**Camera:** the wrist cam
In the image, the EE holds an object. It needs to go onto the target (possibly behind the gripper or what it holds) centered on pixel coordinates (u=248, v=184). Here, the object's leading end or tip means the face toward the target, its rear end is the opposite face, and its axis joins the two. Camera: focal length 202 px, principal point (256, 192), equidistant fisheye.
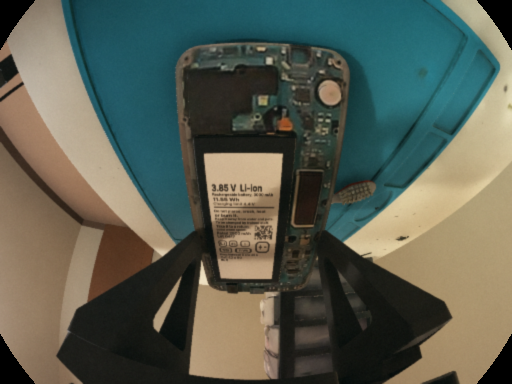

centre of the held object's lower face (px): (261, 205)
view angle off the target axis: 55°
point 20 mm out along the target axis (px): (247, 208)
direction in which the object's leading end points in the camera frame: [-0.01, -0.48, 0.87]
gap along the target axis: 37 mm
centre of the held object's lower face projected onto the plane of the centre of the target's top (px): (261, 150)
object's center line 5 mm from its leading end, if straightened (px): (260, 215)
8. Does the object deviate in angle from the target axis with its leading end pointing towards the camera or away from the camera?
away
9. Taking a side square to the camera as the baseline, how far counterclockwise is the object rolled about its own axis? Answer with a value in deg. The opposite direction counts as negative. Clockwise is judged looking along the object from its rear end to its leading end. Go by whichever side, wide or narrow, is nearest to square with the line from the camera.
-4
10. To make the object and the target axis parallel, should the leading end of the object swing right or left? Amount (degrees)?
right, 1°
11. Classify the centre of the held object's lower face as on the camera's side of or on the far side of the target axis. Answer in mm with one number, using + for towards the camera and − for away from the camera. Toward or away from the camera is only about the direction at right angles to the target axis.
35
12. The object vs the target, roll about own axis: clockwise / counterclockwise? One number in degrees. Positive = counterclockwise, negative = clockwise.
6
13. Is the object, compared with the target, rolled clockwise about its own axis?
no
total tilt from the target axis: 28°
